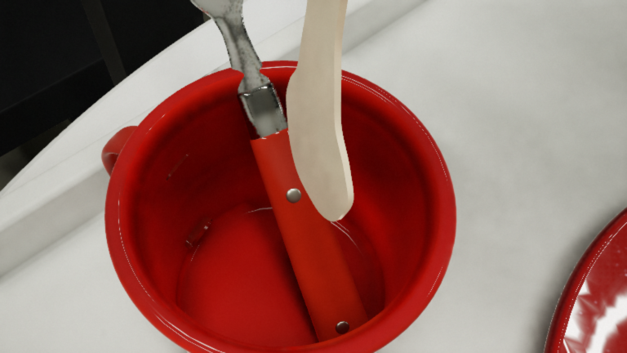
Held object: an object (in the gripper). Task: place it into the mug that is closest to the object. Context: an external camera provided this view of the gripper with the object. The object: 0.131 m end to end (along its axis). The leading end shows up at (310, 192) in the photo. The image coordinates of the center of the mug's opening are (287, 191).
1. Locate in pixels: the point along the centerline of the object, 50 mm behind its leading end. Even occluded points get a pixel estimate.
(326, 52)
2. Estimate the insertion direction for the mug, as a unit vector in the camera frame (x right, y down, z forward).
[-0.05, 0.51, 0.86]
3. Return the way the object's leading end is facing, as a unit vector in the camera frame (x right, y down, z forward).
[-0.06, 0.53, 0.84]
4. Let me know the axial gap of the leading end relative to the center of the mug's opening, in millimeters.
3.4 mm
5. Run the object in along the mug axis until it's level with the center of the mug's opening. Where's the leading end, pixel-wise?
(309, 199)
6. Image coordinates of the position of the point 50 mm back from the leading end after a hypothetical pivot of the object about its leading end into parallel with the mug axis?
(323, 57)
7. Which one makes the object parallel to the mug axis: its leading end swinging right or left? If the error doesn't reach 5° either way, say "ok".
ok
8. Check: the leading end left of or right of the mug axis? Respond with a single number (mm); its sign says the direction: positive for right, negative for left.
6.1
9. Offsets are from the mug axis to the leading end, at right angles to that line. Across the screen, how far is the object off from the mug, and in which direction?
6.1 mm to the right
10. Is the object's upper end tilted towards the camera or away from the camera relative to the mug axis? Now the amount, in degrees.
Away, 2°
